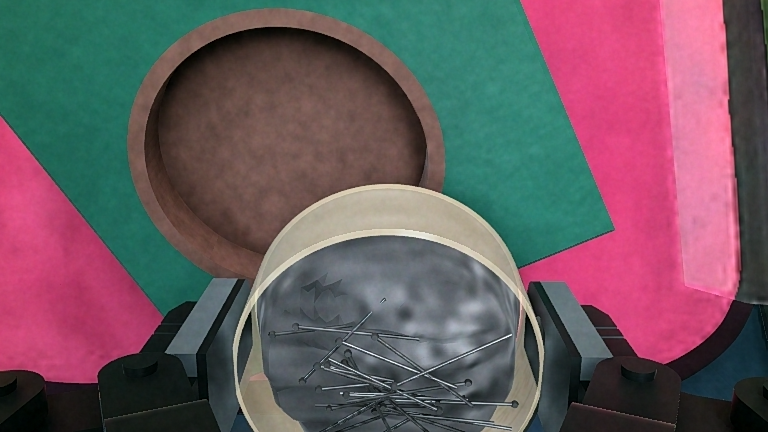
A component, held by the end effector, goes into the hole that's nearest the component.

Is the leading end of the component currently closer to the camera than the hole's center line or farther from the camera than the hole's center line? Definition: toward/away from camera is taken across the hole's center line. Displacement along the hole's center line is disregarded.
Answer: Farther
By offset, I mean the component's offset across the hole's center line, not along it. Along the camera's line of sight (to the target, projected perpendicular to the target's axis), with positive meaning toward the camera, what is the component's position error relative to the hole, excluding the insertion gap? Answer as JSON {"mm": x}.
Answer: {"mm": -25.1}
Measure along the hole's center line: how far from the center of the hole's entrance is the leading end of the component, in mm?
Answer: 11.8 mm
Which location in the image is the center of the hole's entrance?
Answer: (287, 167)
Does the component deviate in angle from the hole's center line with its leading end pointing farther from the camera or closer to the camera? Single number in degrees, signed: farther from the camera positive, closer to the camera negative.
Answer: 8
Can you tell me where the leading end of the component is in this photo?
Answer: (388, 309)
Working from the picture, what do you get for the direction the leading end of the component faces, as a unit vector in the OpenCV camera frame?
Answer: [0.01, -0.36, 0.93]
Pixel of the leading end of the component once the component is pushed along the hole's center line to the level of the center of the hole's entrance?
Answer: (388, 279)
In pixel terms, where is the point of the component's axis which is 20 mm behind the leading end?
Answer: (388, 360)
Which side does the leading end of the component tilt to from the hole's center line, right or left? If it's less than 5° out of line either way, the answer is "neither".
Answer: neither
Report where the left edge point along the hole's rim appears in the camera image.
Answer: (144, 149)
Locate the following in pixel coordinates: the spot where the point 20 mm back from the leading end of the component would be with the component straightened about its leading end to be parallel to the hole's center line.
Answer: (387, 371)
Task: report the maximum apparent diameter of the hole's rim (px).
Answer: 286
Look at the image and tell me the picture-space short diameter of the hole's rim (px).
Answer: 254
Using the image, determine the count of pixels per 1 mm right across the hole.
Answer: 4.7
